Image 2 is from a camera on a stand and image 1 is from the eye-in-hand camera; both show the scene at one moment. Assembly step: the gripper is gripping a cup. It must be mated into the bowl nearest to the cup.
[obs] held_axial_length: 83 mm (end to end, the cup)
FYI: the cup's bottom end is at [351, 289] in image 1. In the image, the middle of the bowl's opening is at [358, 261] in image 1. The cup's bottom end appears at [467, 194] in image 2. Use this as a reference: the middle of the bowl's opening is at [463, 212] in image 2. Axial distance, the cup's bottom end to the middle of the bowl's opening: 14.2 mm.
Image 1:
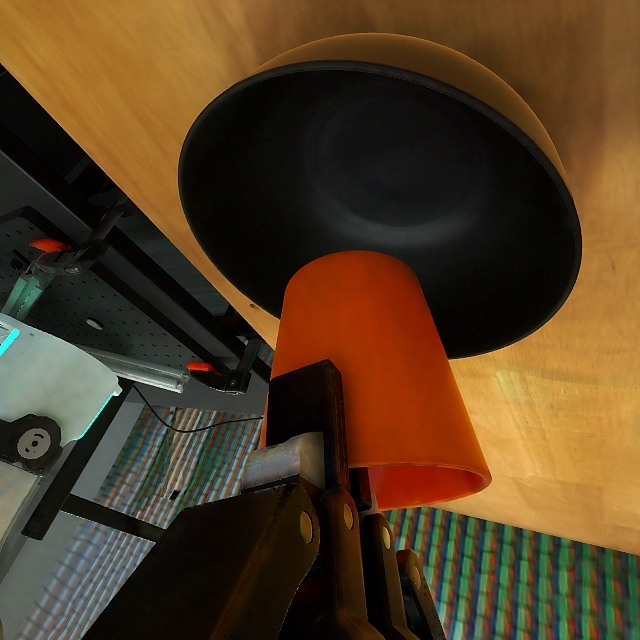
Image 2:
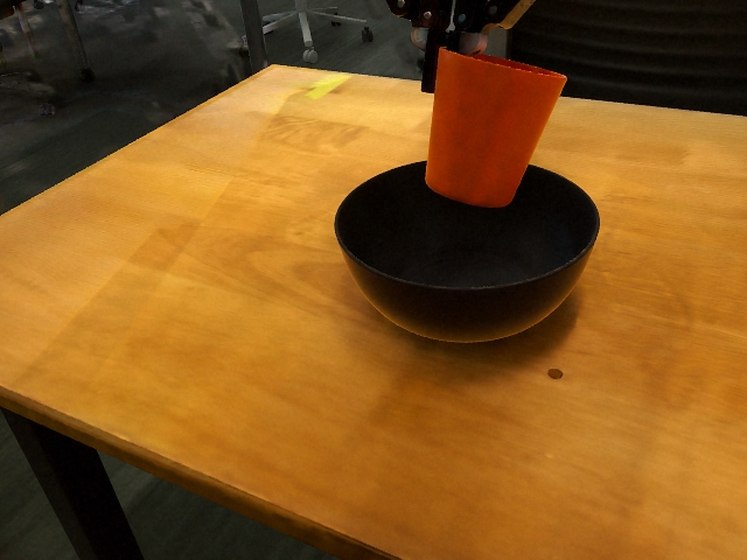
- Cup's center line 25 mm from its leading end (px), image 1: [355, 339]
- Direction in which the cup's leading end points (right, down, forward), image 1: [-0.04, -0.85, 0.53]
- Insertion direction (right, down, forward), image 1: [0.31, -0.81, 0.49]
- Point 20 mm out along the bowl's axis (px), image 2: [464, 185]
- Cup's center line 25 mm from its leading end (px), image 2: [477, 156]
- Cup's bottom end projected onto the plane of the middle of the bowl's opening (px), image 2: [466, 213]
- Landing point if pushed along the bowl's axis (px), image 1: [359, 264]

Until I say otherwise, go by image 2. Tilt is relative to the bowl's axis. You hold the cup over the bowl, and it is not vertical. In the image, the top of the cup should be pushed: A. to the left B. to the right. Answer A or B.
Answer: A

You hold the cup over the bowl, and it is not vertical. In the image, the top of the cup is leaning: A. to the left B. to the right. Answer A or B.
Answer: B

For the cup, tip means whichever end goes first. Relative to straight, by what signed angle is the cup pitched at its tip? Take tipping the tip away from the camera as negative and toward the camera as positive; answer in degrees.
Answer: +14.3°

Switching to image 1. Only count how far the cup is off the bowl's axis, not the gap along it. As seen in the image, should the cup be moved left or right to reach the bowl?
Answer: Left

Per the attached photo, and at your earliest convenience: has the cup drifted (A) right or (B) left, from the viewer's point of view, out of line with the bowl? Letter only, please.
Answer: A
